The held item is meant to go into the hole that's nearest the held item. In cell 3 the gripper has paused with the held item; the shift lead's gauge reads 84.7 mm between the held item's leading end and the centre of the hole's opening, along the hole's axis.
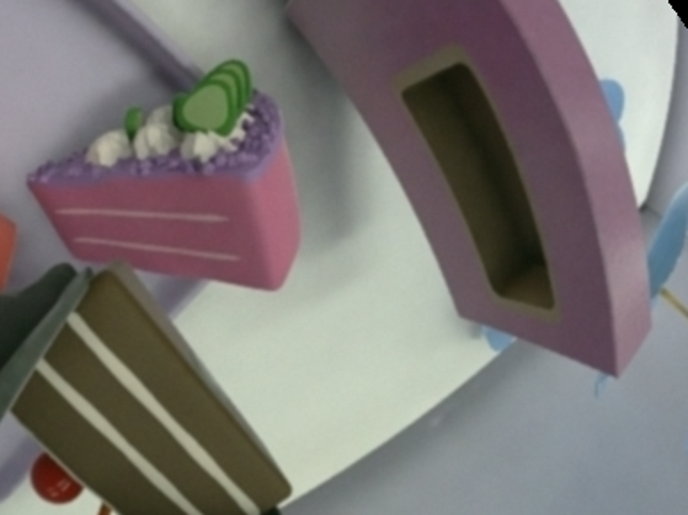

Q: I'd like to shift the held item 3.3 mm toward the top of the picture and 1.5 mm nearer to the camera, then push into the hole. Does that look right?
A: Not yet. That move goes the wrong way. Twist the held item 2.7° anticlockwise, as seen from its rear end. Move the held item 3.3 mm toward the bottom of the picture and 1.5 mm nearer to the camera. Then push it straight in.

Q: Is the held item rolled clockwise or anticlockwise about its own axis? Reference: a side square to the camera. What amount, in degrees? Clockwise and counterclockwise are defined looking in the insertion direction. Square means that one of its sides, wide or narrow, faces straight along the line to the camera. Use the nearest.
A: clockwise, 23.0°

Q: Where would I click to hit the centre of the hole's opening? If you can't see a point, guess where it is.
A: (488, 195)

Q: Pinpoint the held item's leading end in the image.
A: (212, 376)

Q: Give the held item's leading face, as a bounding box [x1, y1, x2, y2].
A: [120, 254, 294, 489]

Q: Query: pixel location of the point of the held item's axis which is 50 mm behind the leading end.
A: (48, 490)

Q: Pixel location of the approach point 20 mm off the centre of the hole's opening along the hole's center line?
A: (441, 231)

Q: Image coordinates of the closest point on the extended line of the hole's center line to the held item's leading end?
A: (220, 389)

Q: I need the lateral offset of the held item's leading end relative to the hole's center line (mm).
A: 3.6 mm
